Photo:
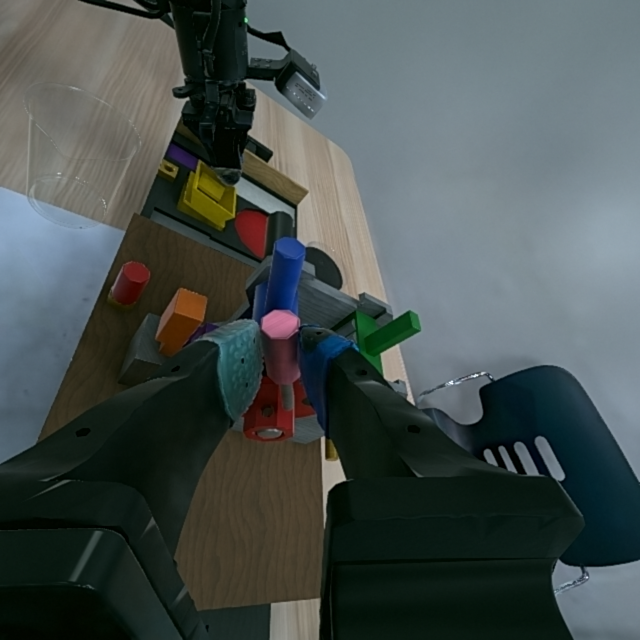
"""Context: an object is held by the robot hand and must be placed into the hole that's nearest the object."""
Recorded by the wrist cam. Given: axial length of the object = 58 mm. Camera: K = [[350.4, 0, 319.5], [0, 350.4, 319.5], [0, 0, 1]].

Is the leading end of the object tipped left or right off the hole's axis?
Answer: left

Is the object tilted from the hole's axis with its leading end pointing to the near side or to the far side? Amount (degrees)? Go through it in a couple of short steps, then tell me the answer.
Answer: If it were straight, the object would be seen about 22° from end-on
It's seen about 26° from end-on
Its tail end leans 26 - 22 = 4° to the far side, so its leading end points to the near side
Final answer: near side, 4°

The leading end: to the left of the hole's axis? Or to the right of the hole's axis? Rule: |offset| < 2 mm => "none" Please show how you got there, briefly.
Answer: Leading end at (288, 407), hole at (267, 410)
Gap along the axis ≈ 1.3 mm
Pushed straight in, it lands at (288, 408)
Its miss has a component of 21.2 px right
Scale that way ≈ 2.33 px/mm
Offset = 21.2 / 2.33 = 9.1 mm
Final answer: right
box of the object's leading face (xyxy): [283, 402, 293, 412]
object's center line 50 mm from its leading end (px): (281, 338)
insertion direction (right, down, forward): [-0.02, 0.58, 0.82]
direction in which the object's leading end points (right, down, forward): [-0.03, 0.64, 0.77]
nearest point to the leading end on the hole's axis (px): (266, 409)
